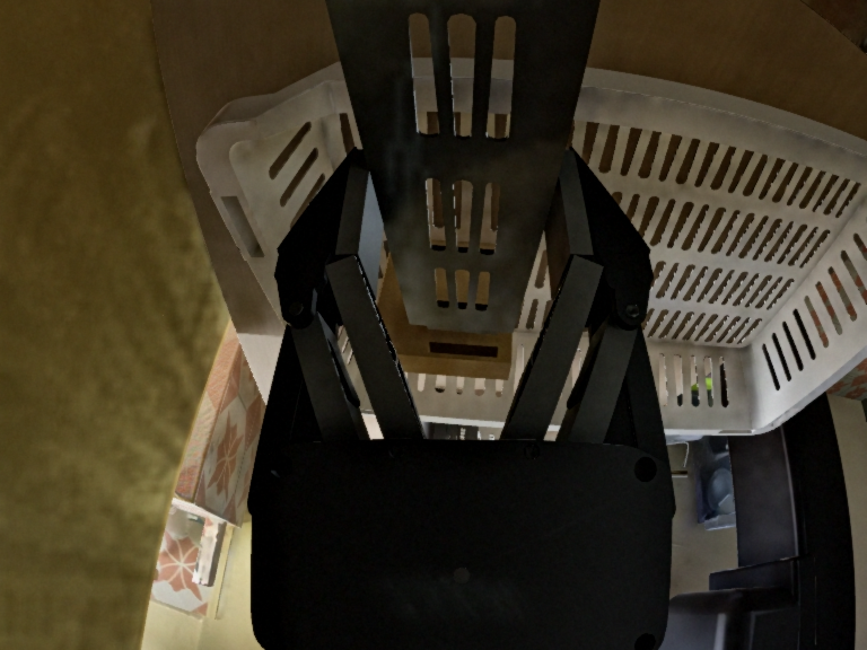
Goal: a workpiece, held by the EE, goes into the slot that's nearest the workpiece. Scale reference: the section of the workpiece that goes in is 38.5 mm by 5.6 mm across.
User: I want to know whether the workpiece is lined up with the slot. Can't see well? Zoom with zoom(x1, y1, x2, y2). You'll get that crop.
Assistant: zoom(270, 90, 640, 460)
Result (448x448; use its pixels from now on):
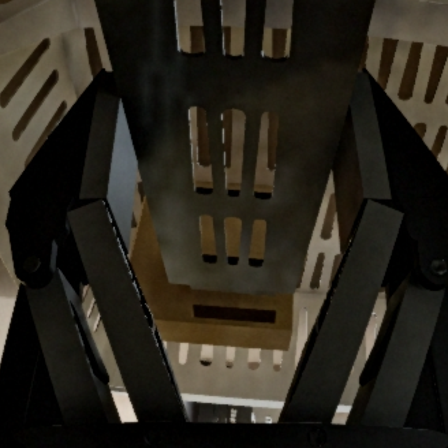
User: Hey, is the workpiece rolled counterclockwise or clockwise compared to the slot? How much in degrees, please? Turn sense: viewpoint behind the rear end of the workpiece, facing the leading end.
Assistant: clockwise, 1 deg
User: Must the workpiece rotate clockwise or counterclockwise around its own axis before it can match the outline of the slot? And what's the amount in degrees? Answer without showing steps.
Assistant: counterclockwise, 1 deg
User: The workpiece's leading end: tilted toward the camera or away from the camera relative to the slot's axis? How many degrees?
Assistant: away, 11 deg
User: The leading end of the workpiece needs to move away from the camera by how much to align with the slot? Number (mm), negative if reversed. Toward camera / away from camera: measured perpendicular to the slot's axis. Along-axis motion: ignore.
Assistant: -5.0
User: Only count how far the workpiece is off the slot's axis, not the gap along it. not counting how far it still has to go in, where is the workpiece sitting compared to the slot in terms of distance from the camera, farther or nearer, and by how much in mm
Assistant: farther, 5.0 mm
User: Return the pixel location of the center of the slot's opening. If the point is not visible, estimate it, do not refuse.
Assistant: (233, 313)
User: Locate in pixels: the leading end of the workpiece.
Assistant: (233, 286)
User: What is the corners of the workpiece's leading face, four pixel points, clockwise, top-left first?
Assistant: (191, 277), (276, 284), (275, 296), (190, 288)
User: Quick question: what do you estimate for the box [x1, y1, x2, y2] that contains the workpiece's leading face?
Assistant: [190, 277, 276, 296]
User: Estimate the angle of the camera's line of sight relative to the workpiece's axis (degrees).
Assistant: 22 deg
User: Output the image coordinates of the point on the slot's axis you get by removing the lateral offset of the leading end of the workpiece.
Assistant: (234, 296)
